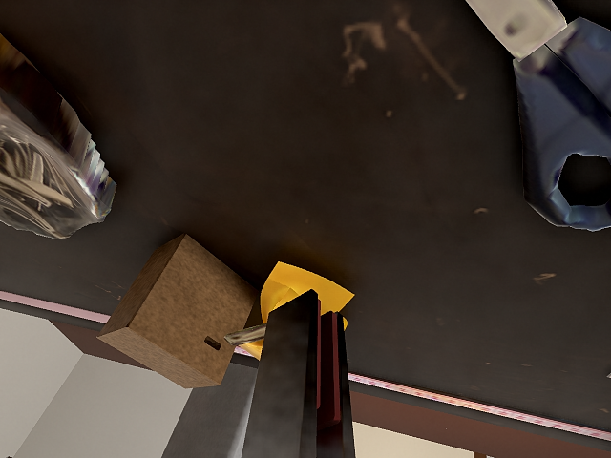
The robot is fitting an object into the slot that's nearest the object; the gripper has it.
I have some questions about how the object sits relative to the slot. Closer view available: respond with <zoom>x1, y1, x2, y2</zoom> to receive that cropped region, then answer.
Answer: <zoom>170, 290, 270, 390</zoom>
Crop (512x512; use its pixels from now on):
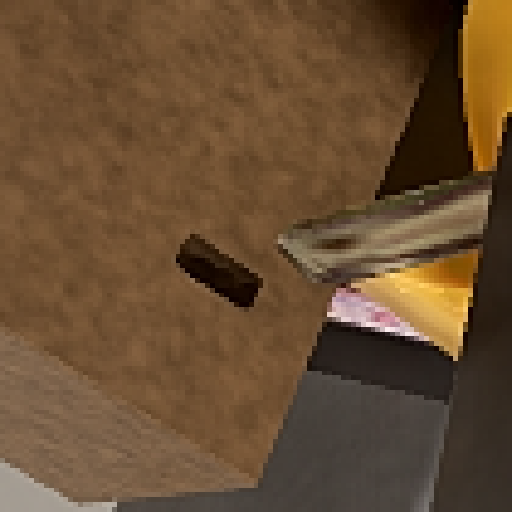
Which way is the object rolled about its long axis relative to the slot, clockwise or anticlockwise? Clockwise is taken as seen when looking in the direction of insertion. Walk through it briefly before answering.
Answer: Across its leading end, its midline runs from (270, 236) to (314, 282)
Matched to the slot, that would run from (267, 242) to (317, 277)
So it's rolled about 12° clockwise
Final answer: clockwise
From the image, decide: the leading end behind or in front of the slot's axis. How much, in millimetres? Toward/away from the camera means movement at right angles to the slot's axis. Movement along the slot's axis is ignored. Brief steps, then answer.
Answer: Leading end at (292, 260), slot at (219, 272)
Gap along the axis ≈ 9.0 mm
Pushed straight in, it lands at (235, 272)
Its miss has a component of 15.8 px away from the viewer
Scale that way ≈ 9.31 px/mm
Offset = 15.8 / 9.31 = 1.7 mm
Final answer: 1.7 mm behind
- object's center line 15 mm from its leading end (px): (399, 234)
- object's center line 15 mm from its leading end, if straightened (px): (397, 237)
